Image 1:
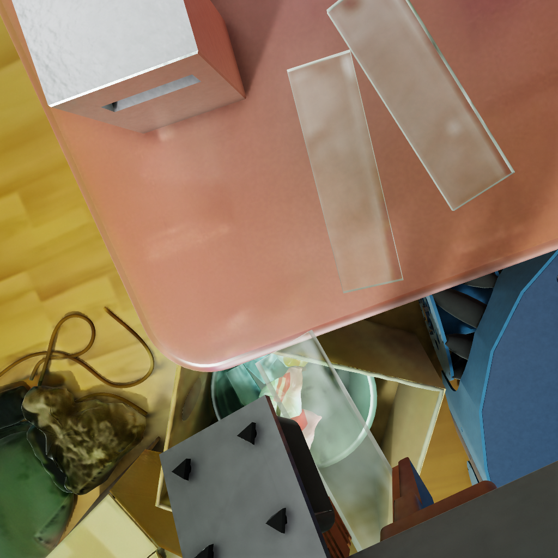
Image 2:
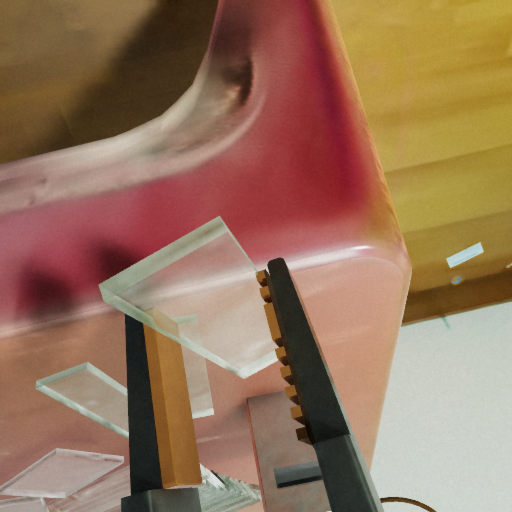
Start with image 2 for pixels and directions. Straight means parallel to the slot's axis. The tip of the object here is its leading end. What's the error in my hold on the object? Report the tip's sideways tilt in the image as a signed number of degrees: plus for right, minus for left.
11°

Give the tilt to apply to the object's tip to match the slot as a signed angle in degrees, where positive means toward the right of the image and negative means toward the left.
-11°

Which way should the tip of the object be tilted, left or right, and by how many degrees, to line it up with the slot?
Left, 11 degrees

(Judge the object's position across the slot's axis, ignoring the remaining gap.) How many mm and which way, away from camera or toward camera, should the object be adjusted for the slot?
8.0 mm toward the camera.

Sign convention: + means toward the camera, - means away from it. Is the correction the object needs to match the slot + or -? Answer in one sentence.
The correction is +.

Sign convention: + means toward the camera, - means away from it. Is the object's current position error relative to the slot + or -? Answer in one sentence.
The error is -.

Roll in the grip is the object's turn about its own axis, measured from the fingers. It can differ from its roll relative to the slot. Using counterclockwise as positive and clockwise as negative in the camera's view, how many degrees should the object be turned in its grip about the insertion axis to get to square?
-12°

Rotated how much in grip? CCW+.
+12°

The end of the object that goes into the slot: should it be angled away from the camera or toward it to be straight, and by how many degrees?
Toward the camera, 20°

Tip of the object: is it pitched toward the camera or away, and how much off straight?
Away, 20°

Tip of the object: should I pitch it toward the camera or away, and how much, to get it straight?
Toward, 20°

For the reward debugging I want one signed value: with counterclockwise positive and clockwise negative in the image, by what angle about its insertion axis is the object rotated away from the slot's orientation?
13°

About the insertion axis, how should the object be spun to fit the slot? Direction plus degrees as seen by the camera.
CW 13°

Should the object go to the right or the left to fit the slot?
It should go to the right.

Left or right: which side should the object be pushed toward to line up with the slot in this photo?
right
